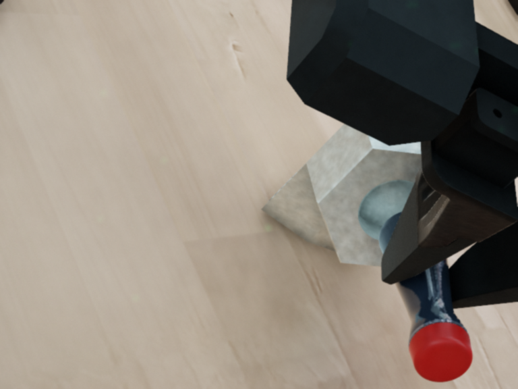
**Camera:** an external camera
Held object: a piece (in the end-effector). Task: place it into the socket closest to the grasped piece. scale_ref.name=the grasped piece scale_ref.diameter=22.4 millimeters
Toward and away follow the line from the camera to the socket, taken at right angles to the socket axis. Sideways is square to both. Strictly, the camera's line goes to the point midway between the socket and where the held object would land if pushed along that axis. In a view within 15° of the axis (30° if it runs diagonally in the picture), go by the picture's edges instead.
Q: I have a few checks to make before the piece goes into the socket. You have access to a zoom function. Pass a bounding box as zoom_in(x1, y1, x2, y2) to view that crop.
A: zoom_in(198, 69, 518, 389)
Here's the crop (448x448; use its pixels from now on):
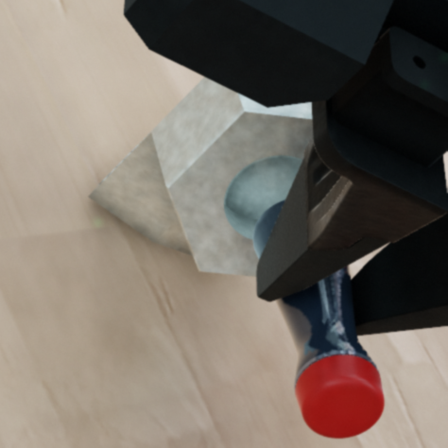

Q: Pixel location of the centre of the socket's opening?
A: [274, 199]

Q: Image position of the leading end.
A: [297, 232]

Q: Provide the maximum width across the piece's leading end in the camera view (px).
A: 92

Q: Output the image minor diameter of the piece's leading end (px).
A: 71

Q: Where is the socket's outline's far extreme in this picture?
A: [289, 238]

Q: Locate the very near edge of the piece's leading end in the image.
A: [284, 198]

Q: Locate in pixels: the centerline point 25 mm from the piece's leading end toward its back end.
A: [314, 297]

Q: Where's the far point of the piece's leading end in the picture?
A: [310, 265]

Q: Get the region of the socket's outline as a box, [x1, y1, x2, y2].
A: [224, 155, 325, 241]

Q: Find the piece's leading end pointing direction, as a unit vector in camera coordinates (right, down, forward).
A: [-0.05, -0.58, 0.81]

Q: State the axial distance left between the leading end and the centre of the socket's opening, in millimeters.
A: 5.8

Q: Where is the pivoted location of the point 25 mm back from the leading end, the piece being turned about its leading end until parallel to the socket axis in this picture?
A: [320, 292]

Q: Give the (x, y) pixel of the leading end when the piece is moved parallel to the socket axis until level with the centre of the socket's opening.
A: [292, 218]

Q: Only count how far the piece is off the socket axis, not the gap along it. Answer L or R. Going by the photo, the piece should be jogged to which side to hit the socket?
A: L

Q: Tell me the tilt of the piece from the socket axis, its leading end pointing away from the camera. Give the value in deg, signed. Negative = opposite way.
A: -2

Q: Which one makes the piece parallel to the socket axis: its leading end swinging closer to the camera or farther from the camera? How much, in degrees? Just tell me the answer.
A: 2 deg farther

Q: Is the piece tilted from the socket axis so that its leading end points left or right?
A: Right

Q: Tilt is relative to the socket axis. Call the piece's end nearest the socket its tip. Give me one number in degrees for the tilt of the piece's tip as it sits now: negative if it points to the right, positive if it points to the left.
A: -4°

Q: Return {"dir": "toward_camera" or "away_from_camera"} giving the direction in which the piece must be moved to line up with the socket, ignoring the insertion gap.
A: {"dir": "toward_camera"}

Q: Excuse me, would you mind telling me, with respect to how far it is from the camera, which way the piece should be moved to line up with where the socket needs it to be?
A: Nearer the camera
